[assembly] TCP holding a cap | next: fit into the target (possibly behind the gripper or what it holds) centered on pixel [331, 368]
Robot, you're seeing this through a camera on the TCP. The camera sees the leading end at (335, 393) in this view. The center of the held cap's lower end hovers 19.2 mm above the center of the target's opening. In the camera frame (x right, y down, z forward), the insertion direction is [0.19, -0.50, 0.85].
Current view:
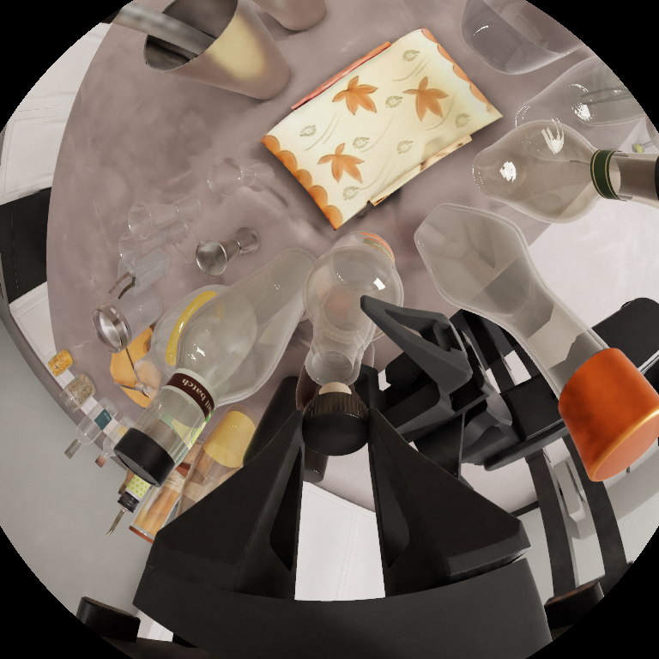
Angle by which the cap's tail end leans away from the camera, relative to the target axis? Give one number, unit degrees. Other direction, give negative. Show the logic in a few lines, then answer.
If it were straight, the cap would be seen about 45° from end-on
It's seen about 40° from end-on
Its tail end leans 45 - 40 = 5° closer to the camera, so its leading end points farther from the camera
=> -5

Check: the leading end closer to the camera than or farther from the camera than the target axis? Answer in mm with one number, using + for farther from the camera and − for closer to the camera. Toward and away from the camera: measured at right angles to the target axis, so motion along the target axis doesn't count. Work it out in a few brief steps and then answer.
Leading end at (335, 393), target at (331, 368)
Gap along the axis ≈ 19.2 mm
Pushed straight in, it lands at (341, 368)
Its miss has a component of 2.5 px closer to the camera
Scale that way ≈ 1.43 px/mm
Offset = 2.5 / 1.43 = 1.7 mm
=> -1.7

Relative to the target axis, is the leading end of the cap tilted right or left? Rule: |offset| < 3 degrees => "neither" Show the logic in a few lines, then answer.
Leading end at (335, 393)
20 mm back along its center line: (335, 423)
If it were straight, that would be at (326, 425)
The difference has a component of 8.0 px right
At about 2.38 px/mm, that's 8.0 / 2.38 = 3.4 mm
Its tail end leans asin(3.4 / 20) = 10° that way, so its leading end points left
=> left
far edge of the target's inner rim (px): (327, 383)
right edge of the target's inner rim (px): (352, 374)
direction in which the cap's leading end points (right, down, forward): [0.00, -0.44, 0.90]
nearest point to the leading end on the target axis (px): (324, 393)
